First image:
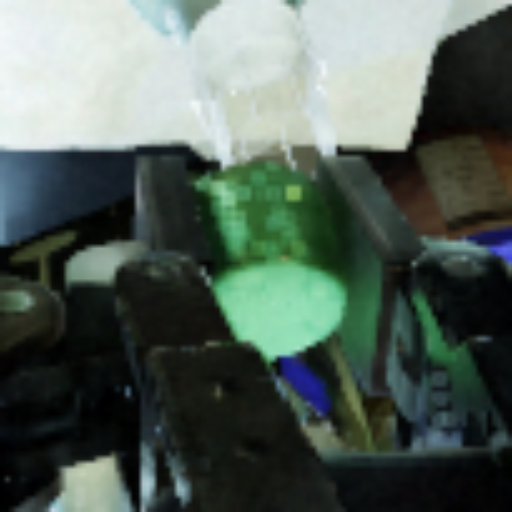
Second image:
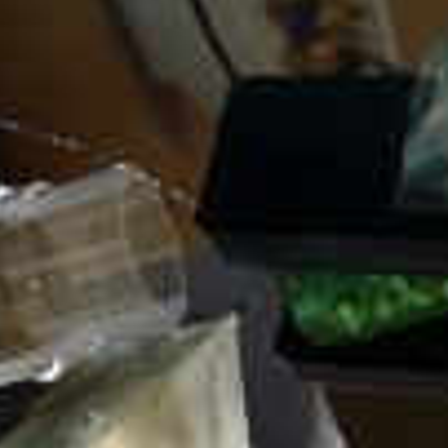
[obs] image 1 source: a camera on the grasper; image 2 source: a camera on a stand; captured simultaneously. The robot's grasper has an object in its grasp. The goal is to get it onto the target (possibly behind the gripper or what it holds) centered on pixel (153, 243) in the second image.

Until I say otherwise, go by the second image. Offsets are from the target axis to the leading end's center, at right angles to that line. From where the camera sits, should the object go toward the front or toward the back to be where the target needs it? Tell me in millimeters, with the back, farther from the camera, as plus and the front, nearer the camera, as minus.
-7 mm
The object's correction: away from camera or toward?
Toward the camera.
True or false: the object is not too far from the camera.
False
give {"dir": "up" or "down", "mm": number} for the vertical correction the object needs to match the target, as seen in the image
{"dir": "up", "mm": 5}
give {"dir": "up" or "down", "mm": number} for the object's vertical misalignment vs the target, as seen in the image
{"dir": "down", "mm": 5}
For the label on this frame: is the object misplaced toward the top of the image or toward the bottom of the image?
Bottom
